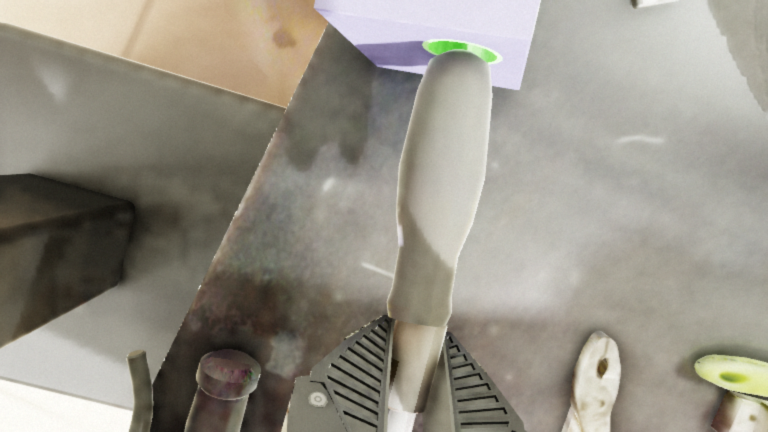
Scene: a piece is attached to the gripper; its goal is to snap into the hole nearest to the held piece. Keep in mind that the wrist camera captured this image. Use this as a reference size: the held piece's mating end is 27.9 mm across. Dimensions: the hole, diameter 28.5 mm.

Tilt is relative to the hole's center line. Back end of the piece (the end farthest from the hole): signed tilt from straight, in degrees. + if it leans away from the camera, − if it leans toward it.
-13°

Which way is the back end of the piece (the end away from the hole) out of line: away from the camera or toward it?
Toward it

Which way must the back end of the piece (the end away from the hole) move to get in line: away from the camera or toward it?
Away from the camera
